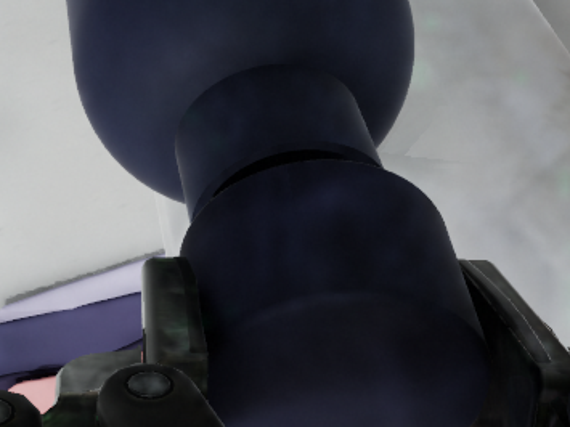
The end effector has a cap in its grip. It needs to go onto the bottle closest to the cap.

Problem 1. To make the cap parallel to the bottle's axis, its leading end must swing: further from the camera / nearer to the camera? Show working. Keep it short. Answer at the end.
Leading end at (310, 256)
20 mm back along its center line: (330, 356)
If it were straight, that would be at (343, 360)
The difference has a component of 5.9 px nearer to the camera
At about 3.97 px/mm, that's 5.9 / 3.97 = 1.5 mm
Its back end leans asin(1.5 / 20) = 4° that way, so its leading end points further from the camera
=> Nearer
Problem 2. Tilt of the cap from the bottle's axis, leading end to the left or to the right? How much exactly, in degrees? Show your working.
Leading end at (310, 256)
20 mm back along its center line: (330, 356)
If it were straight, that would be at (343, 360)
The difference has a component of 11.1 px to the left
At about 6.96 px/mm, that's 11.1 / 6.96 = 1.6 mm
Its back end leans asin(1.6 / 20) = 5° that way, so its leading end points to the right
=> 5 degrees right
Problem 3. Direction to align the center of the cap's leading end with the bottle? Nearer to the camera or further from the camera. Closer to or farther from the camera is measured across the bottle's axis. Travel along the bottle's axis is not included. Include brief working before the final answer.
Leading end at (310, 256), bottle at (291, 215)
Gap along the axis ≈ 19.1 mm
Pushed straight on, it lands at (284, 173)
Its miss has a component of 42.7 px nearer to the camera
Scale that way ≈ 3.84 px/mm
Offset = 42.7 / 3.84 = 11.1 mm
=> Further
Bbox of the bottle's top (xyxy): [191, 141, 391, 281]
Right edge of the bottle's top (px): (392, 186)
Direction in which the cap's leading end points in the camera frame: [0.02, -0.62, 0.79]
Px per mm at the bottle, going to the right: 5.6
